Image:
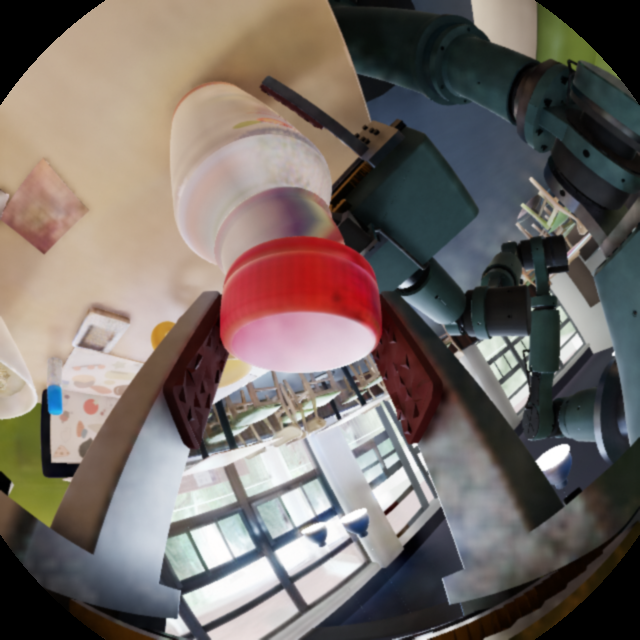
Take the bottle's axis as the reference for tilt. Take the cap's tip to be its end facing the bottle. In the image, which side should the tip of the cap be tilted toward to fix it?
Left

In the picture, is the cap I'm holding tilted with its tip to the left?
No

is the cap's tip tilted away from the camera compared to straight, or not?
yes
